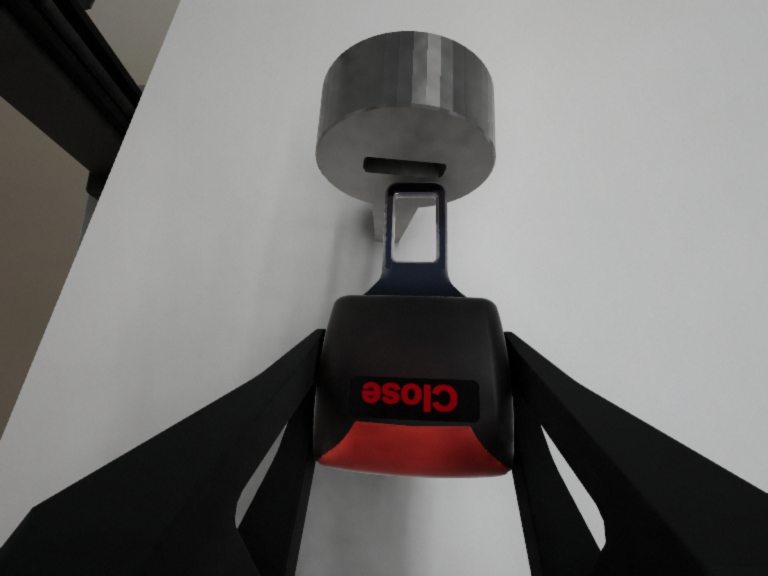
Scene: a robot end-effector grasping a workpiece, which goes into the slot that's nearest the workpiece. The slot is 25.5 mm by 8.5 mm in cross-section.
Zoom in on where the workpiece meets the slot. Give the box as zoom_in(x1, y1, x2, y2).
zoom_in(260, 80, 540, 360)
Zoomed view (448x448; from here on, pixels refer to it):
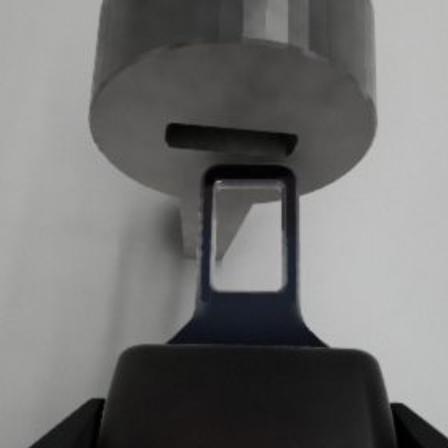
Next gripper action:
Tilt the workpiece's rear end 3° further from the camera, pivoting on its leading end. Turn it 8° clockwise, as seen from its rear end. Move the workpiece 4.0 mm to the left and 7.5 mm nearer to the camera. Then guide it straight in.
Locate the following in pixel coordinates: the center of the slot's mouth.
(230, 141)
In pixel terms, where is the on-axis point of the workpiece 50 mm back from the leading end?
(245, 405)
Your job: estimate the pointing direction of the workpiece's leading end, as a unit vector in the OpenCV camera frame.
[0.04, -0.95, 0.31]
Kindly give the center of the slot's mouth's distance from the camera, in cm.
12.7 cm
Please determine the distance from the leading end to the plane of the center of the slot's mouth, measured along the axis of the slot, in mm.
0.9 mm
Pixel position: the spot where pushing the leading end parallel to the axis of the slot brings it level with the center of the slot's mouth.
(250, 161)
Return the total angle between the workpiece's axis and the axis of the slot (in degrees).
3°
